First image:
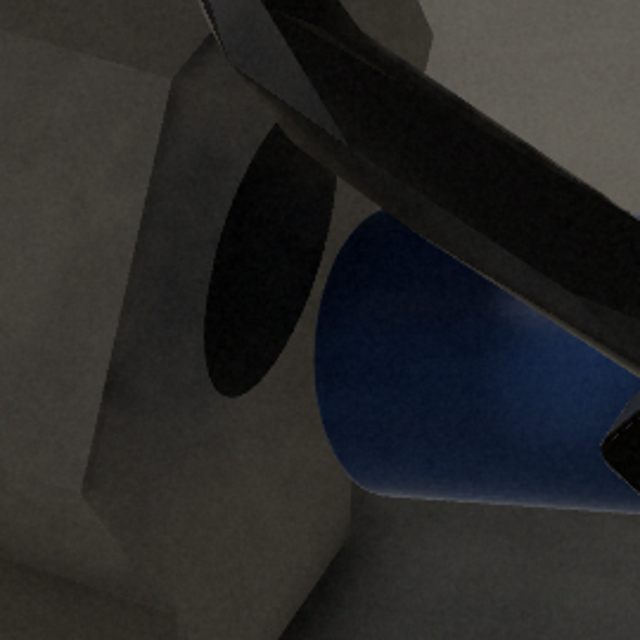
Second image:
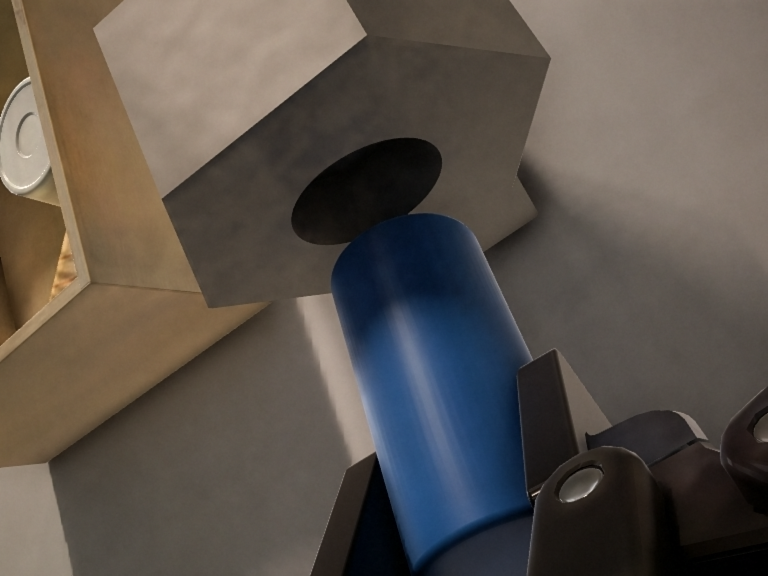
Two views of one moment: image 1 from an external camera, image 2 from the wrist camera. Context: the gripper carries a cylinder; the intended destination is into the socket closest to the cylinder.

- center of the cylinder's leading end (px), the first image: (384, 350)
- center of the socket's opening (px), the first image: (272, 249)
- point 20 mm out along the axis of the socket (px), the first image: (456, 305)
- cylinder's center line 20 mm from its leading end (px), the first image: (561, 359)
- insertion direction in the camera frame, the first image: [-0.90, -0.26, 0.33]
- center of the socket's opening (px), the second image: (368, 195)
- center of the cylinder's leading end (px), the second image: (404, 267)
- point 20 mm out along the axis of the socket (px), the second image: (415, 282)
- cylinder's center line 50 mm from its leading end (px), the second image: (494, 509)
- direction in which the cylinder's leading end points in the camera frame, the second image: [-0.25, -0.73, 0.64]
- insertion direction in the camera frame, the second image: [-0.42, -0.82, 0.39]
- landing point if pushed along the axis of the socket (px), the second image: (374, 211)
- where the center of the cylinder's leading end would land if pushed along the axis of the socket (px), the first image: (262, 312)

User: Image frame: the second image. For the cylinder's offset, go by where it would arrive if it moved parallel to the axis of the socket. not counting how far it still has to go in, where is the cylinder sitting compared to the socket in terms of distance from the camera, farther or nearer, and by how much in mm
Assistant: farther, 6.9 mm

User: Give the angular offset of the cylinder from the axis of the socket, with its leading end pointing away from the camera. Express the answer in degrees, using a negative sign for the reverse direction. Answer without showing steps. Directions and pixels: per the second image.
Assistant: 17.1

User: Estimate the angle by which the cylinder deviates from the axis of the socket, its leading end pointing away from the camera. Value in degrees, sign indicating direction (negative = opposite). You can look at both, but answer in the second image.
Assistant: 17.1

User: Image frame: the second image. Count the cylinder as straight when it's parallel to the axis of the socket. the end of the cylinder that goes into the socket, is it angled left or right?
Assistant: right

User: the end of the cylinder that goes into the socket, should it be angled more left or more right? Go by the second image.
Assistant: left

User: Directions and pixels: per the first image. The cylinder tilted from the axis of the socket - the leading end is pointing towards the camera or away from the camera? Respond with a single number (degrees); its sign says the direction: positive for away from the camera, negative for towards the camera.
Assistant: 13.4
